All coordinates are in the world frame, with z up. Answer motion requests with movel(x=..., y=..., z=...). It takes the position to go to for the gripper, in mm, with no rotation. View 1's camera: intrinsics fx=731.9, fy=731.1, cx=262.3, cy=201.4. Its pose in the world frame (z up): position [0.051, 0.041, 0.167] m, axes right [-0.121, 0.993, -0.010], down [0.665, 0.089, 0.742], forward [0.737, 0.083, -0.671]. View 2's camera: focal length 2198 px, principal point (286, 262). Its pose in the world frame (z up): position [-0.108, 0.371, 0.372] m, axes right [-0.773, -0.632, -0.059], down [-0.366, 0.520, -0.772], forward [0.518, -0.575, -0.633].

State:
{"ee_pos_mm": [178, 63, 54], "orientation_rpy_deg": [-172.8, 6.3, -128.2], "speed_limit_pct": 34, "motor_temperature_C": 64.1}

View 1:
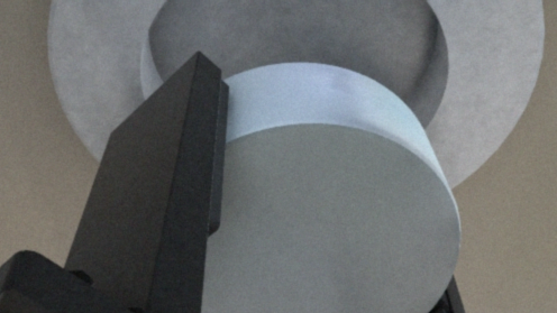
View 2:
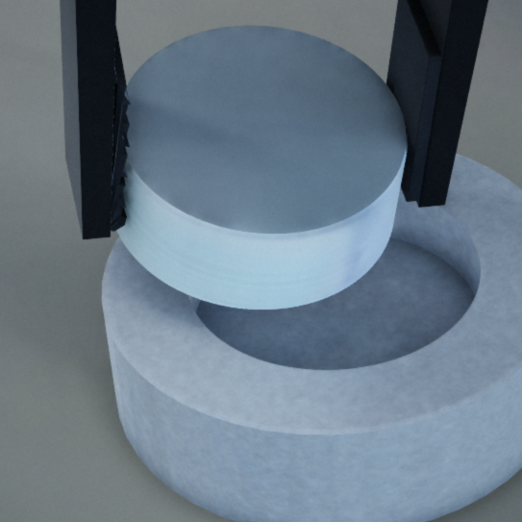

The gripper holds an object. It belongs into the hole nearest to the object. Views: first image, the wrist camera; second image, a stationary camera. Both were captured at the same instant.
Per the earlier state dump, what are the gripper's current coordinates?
[178, 63, 54]
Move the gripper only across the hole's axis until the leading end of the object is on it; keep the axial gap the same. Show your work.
Now at [178, 63, 54]
Move by [-22, -3, 0]
x: 178 - 22 = 156
y: 63 - 3 = 60
z: 54 + 0 = 54
So: movel(x=156, y=60, z=54)
